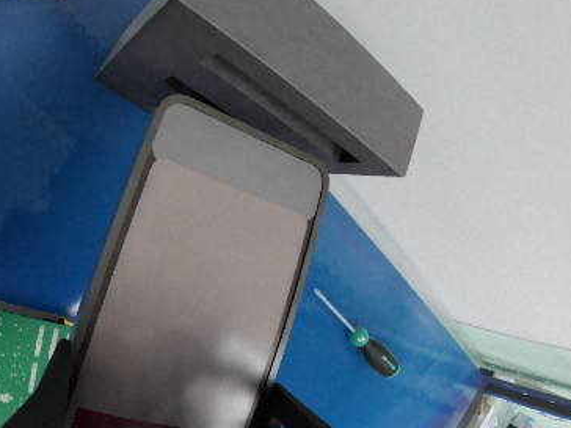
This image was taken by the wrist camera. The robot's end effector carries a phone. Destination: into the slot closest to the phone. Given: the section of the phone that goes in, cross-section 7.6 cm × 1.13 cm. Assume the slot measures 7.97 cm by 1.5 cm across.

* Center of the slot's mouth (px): (287,115)
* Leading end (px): (250,132)
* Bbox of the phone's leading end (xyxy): [168, 91, 325, 166]
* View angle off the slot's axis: 68°
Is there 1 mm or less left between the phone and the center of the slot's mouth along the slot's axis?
No
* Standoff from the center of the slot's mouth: 12.5 mm
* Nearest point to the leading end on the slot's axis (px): (275,143)
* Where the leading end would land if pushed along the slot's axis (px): (263,105)
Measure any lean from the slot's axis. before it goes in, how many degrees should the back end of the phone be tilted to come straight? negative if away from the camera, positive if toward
-4°
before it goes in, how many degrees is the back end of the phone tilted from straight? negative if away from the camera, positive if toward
+4°
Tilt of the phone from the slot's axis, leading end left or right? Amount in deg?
Left, 8°
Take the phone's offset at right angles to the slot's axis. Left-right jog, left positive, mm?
-10.3 mm
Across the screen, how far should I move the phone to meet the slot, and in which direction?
10.3 mm to the right
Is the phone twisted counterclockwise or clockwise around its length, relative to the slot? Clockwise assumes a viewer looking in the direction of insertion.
Counterclockwise
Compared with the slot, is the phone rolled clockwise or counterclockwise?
Counterclockwise
